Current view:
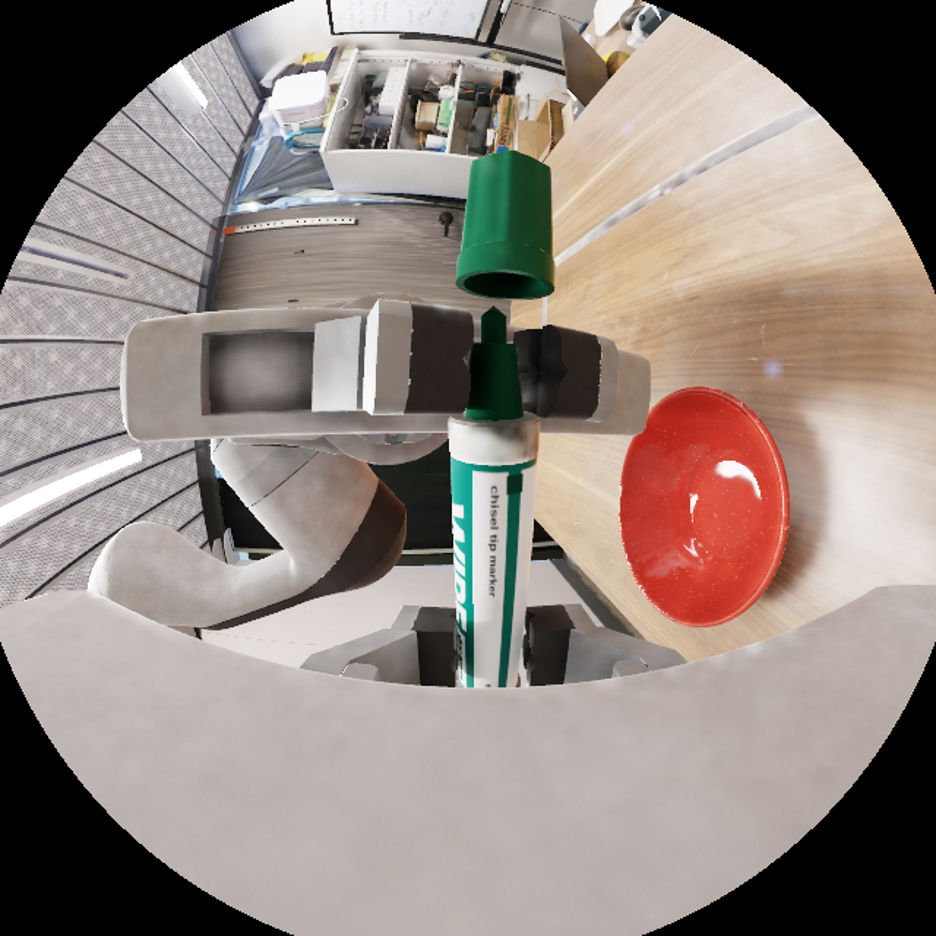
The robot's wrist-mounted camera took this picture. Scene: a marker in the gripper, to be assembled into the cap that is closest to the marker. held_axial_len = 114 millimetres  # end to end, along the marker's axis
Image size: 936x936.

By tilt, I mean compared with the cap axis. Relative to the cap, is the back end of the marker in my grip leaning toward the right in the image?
Yes
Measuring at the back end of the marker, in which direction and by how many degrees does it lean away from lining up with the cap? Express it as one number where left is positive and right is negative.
-3.9°
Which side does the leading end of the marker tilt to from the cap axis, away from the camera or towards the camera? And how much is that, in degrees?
Towards, 6.6°
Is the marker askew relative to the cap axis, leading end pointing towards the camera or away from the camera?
Towards
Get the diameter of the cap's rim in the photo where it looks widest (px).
84 px
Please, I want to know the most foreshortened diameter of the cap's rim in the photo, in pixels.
26 px
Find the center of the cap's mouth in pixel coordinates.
(505, 286)
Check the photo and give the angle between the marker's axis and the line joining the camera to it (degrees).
81.4°
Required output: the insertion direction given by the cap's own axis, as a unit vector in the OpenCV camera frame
[0.06, -0.98, -0.21]
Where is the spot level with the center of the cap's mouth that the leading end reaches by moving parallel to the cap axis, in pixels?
(494, 286)
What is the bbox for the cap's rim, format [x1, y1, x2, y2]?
[463, 272, 547, 298]
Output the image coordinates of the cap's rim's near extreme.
(506, 272)
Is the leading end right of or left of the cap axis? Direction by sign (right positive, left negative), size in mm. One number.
-2
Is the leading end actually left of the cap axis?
Yes
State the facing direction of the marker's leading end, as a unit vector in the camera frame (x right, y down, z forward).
[-0.02, -0.95, -0.32]
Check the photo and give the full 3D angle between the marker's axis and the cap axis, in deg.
7.7°
